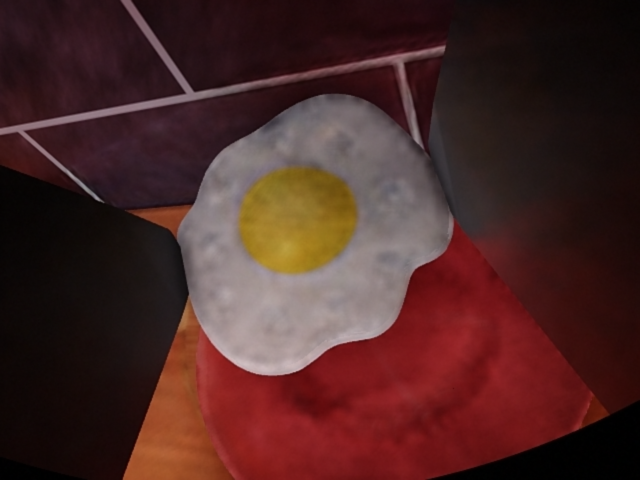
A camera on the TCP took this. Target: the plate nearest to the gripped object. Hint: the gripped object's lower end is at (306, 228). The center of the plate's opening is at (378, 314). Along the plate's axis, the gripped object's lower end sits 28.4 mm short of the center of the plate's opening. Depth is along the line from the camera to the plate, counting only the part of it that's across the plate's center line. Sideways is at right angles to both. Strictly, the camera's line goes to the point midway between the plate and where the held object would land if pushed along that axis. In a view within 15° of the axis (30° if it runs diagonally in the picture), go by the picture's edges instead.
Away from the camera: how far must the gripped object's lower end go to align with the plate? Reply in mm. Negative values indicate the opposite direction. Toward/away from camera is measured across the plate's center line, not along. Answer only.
-11
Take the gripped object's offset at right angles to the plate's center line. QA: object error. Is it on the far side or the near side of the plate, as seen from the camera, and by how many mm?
Far side, 11 mm
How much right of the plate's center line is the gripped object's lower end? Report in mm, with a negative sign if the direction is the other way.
-4
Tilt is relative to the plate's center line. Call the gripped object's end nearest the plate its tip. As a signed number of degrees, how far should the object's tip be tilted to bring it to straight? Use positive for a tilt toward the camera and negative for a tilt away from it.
+17°
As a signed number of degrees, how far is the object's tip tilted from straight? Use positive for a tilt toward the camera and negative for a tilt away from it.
-17°
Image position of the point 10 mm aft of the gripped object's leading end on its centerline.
(294, 210)
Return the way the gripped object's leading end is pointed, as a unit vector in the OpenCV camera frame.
[0.21, 0.31, 0.93]
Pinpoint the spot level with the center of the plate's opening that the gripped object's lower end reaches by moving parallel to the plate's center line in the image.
(345, 289)
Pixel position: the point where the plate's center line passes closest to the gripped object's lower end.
(344, 254)
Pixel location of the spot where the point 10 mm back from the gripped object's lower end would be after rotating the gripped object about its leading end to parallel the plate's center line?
(288, 199)
